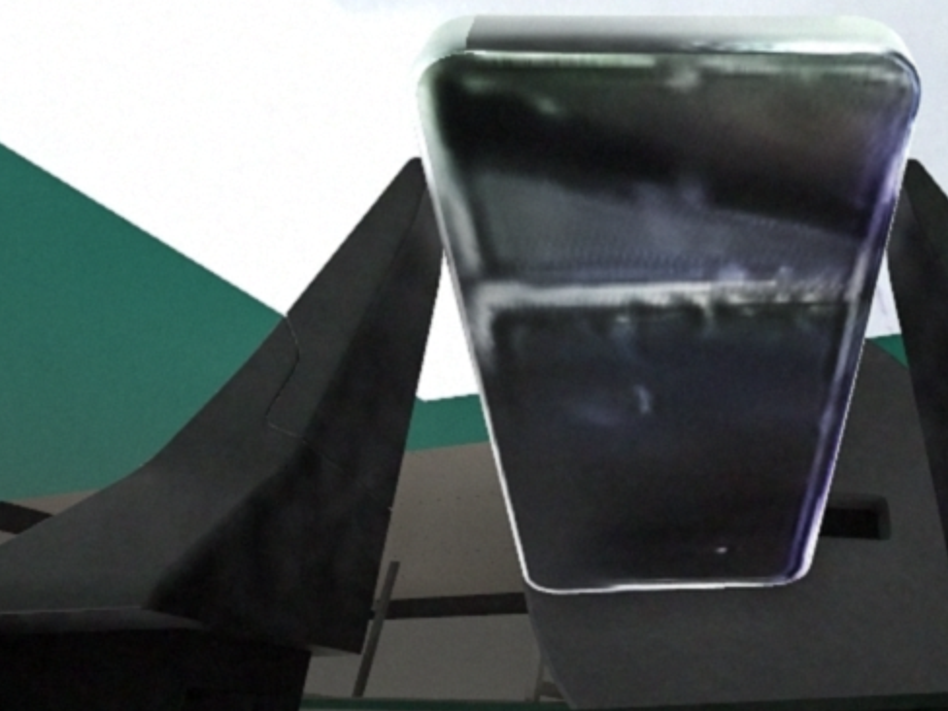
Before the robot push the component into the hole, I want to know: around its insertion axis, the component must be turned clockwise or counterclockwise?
Clockwise

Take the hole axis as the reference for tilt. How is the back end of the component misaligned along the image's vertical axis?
Tilted up

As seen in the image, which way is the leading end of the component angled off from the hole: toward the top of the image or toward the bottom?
bottom

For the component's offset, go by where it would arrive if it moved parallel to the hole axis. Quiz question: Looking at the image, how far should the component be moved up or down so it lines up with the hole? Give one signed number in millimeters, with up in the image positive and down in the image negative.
+17.6 mm

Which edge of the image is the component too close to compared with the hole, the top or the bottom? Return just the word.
bottom

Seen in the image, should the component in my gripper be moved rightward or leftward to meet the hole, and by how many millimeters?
Rightward, 27.2 mm
